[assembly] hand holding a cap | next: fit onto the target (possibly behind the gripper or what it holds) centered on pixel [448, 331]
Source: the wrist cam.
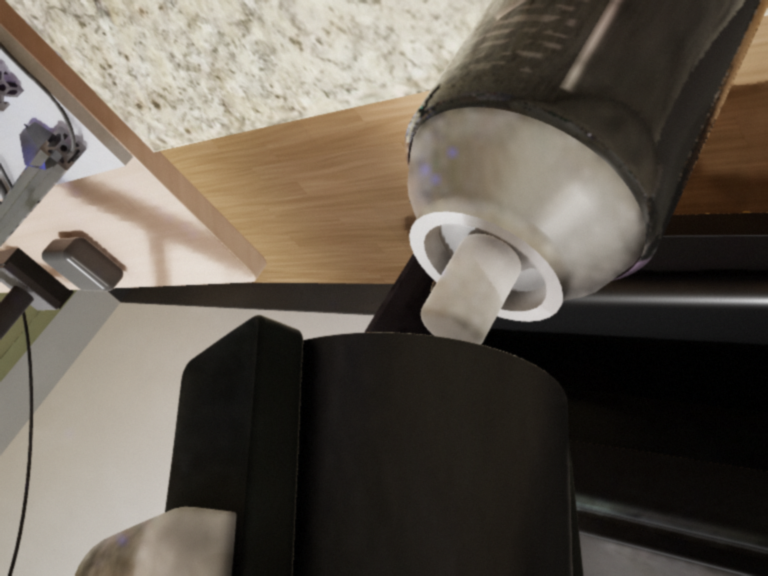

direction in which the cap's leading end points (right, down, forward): [0.08, -0.88, 0.48]
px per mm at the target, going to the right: 5.9
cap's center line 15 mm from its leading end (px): (397,494)
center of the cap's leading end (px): (403,401)
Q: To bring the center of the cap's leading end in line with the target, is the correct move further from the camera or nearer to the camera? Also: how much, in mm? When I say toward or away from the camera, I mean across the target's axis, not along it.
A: 3 mm further
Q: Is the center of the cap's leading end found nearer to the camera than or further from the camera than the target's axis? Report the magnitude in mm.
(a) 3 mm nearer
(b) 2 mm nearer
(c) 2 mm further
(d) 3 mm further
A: a
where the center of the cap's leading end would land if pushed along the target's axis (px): (448,321)
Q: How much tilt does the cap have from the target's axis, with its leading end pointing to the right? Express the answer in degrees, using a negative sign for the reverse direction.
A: -23.9
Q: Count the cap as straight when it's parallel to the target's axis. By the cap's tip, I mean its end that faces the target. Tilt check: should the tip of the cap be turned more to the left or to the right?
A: right
